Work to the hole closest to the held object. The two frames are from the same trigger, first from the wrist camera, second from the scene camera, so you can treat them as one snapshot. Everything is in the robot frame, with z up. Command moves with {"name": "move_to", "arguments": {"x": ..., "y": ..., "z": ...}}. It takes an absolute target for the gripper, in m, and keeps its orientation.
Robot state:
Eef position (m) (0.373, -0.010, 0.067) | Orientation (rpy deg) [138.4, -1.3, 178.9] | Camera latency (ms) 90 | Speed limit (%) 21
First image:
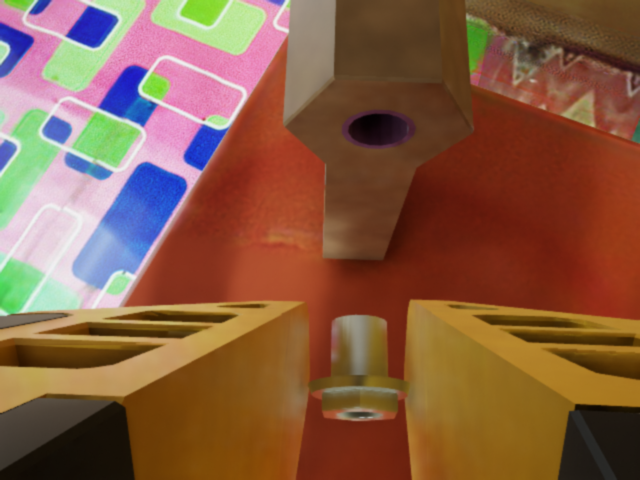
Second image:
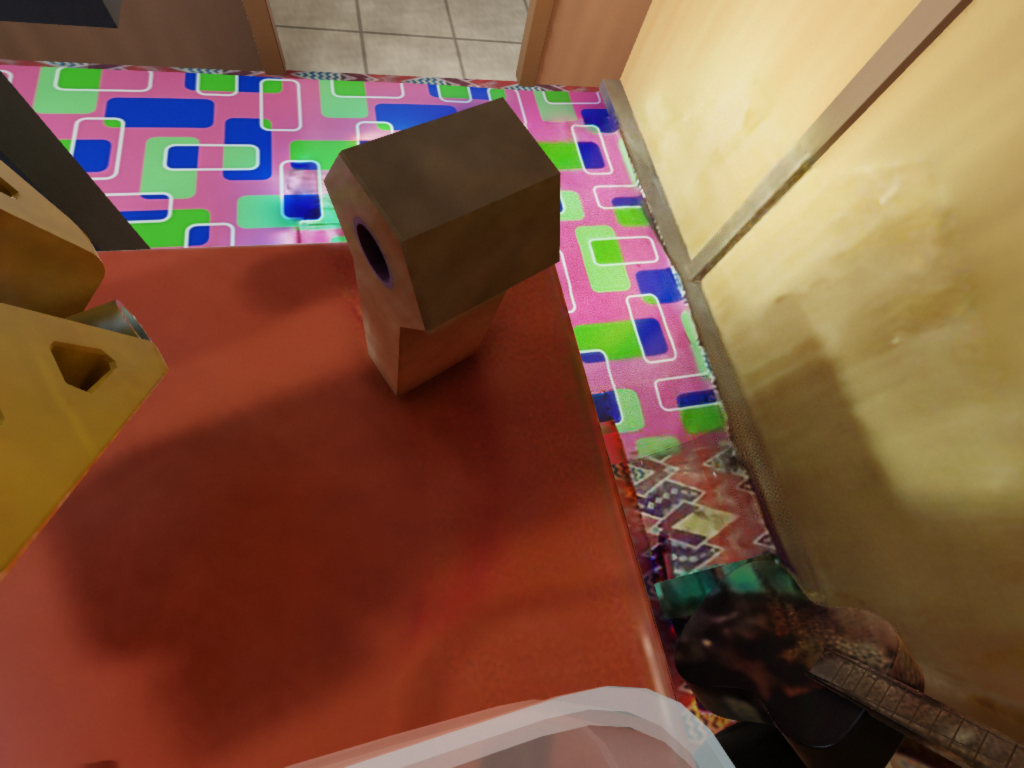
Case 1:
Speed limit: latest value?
21%

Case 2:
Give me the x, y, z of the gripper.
(0.373, -0.010, 0.067)

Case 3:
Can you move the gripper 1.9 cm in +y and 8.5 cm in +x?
{"name": "move_to", "arguments": {"x": 0.458, "y": 0.009, "z": 0.067}}
